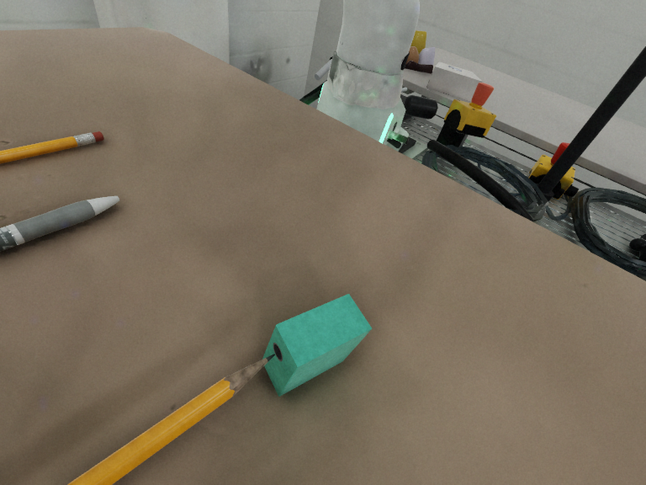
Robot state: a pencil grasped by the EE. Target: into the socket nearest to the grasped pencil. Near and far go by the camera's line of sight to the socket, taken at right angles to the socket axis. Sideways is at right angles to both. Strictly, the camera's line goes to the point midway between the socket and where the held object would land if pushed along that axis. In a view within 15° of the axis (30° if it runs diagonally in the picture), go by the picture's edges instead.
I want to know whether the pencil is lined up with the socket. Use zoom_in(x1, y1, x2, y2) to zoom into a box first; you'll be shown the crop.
zoom_in(190, 320, 310, 440)
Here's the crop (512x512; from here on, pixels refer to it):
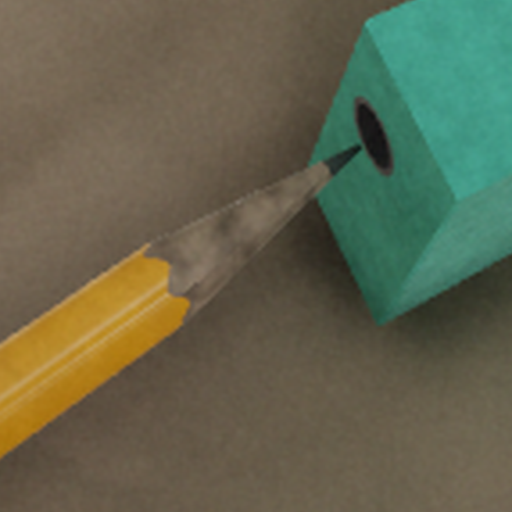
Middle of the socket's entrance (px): (373, 136)
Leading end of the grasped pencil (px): (360, 145)
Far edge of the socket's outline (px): (363, 140)
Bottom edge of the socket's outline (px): (386, 169)
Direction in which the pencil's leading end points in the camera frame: [0.73, -0.38, 0.56]
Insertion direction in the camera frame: [0.82, -0.25, 0.52]
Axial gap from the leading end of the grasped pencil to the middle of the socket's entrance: 2.0 mm
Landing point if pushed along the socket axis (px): (380, 136)
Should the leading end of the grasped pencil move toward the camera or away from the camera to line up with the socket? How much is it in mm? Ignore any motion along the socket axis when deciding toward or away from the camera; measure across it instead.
Away, 1.9 mm
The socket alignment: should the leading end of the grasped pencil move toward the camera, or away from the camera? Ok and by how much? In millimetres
Away, 1.9 mm
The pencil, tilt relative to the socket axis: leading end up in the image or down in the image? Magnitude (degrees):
Up, 9°
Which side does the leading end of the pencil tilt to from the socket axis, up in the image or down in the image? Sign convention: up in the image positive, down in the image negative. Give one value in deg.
9
